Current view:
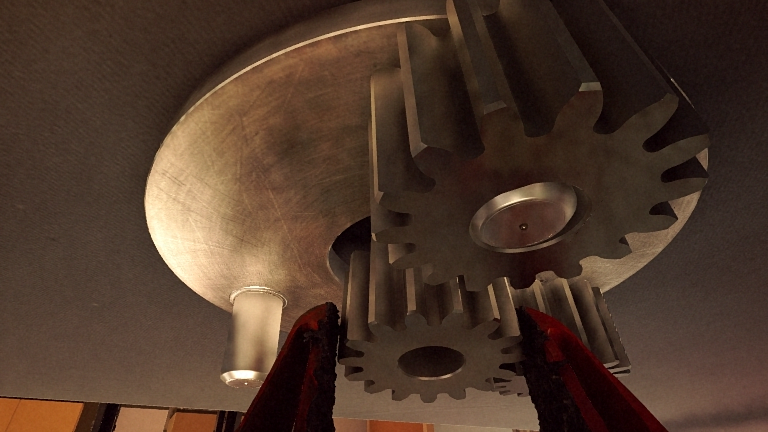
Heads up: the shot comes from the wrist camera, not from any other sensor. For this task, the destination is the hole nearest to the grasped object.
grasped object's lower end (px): (423, 276)
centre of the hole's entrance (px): (419, 261)
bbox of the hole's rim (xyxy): [328, 206, 512, 300]
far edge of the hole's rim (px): (424, 299)
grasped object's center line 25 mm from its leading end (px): (431, 363)
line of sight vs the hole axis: 60 degrees
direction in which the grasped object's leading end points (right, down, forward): [0.00, -0.68, 0.74]
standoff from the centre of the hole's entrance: 4.6 mm
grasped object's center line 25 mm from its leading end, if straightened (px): (433, 371)
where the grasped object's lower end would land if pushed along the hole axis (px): (421, 261)
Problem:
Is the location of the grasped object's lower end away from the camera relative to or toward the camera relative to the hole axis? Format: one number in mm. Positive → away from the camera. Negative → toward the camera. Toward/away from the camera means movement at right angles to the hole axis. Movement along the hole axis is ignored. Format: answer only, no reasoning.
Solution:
0.4
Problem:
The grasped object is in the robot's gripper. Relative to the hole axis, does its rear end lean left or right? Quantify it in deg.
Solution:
left, 1 degree
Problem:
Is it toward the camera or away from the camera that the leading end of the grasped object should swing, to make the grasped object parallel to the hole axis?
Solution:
toward
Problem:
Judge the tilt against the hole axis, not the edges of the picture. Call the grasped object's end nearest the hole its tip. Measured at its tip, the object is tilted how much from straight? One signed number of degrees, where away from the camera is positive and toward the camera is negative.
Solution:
+11°
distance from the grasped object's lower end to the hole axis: 0.6 mm
